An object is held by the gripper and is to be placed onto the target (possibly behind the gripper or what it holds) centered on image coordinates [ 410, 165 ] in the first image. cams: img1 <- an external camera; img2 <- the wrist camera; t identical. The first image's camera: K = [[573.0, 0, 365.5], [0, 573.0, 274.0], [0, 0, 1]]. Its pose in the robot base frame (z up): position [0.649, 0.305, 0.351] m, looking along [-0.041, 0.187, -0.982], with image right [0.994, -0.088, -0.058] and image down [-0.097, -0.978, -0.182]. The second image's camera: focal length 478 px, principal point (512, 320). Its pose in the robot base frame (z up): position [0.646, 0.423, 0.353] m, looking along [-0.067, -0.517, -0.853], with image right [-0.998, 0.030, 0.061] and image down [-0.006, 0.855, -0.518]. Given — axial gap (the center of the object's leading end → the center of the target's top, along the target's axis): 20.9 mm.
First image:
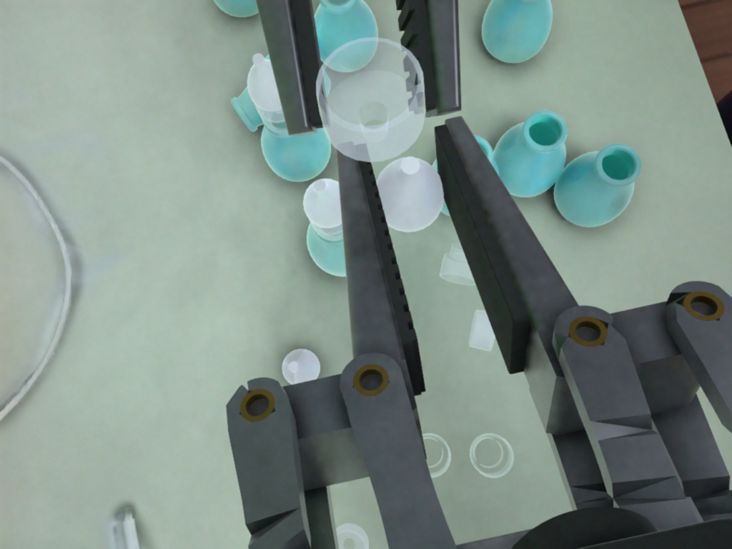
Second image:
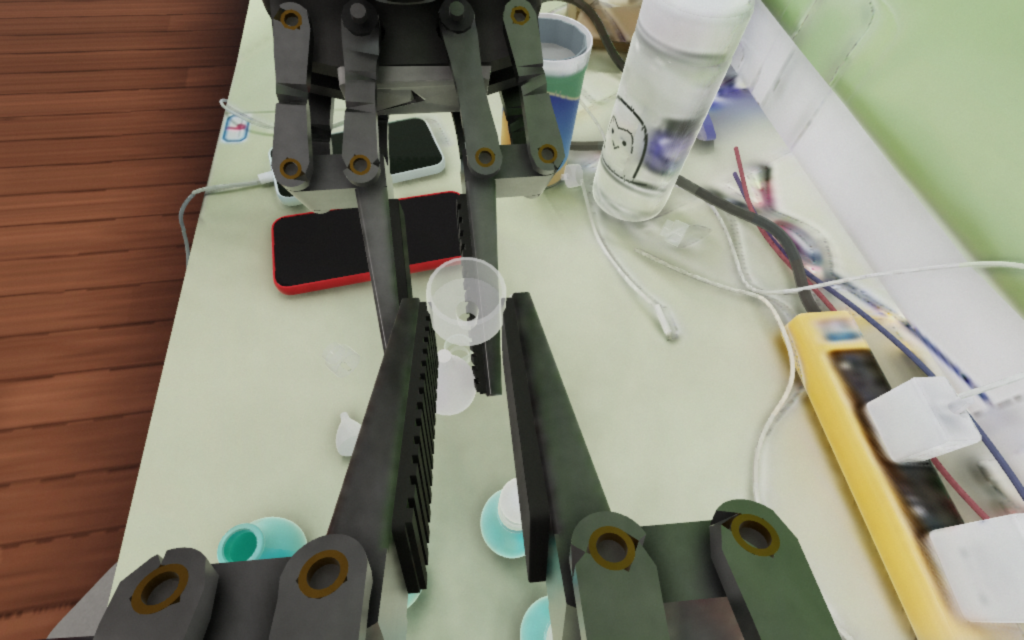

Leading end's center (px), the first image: (375, 130)
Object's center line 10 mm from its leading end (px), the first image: (372, 104)
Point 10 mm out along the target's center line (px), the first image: (411, 148)
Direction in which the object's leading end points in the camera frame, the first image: [0.07, 0.26, 0.96]
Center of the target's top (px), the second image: (443, 355)
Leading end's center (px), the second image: (467, 321)
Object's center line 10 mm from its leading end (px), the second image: (466, 303)
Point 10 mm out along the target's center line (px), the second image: (441, 340)
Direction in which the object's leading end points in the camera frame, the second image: [-0.07, 0.45, 0.89]
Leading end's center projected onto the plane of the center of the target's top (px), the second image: (468, 356)
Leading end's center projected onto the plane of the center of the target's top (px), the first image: (378, 168)
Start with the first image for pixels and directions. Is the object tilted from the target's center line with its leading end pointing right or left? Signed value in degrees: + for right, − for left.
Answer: 1
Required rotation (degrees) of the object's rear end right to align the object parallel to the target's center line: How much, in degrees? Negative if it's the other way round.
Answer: 1
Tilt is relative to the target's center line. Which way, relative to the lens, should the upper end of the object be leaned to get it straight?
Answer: Toward the lens
